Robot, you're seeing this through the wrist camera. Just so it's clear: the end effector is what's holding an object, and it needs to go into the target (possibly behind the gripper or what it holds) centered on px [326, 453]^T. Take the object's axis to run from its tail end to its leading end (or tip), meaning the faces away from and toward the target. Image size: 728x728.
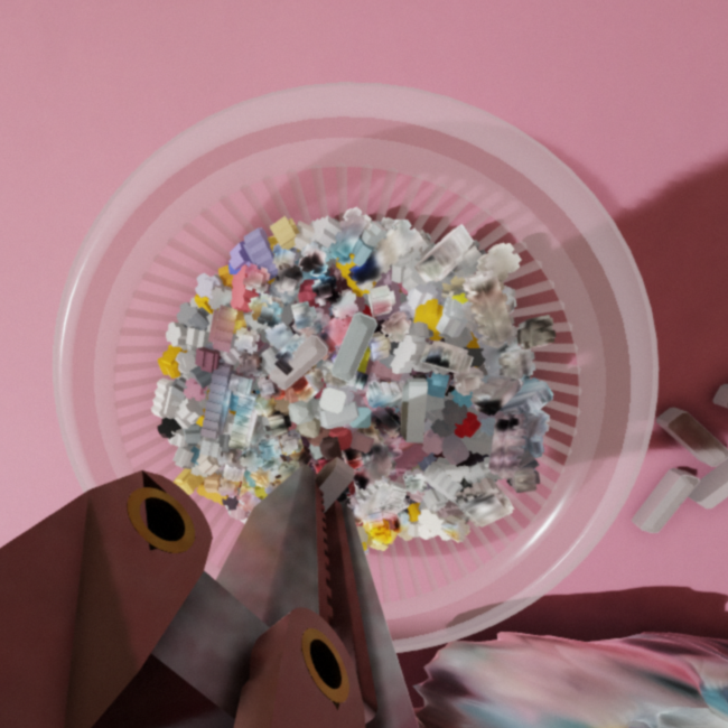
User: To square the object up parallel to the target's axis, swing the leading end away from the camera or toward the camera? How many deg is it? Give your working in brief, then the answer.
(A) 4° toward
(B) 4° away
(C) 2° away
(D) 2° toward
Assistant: If it were straight, the object would be seen about 31° from end-on
It's seen about 27° from end-on
Its tail end leans 31 - 27 = 4° toward the camera, so its leading end points away from the camera
So: A
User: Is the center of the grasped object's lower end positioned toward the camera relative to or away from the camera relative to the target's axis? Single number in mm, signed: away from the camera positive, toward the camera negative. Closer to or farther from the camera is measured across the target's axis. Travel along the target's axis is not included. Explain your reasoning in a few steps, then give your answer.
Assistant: Leading end at [321, 486], target at [326, 453]
Gap along the axis ≈ 4.3 mm
Pushed straight in, it lands at [322, 479]
Its miss has a component of 25.5 px away from the camera
Scale that way ≈ 3.17 px/mm
Offset = 25.5 / 3.17 = 8.0 mm
So: 8.0
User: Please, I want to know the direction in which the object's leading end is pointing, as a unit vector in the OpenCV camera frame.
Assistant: [0.07, -0.31, 0.95]
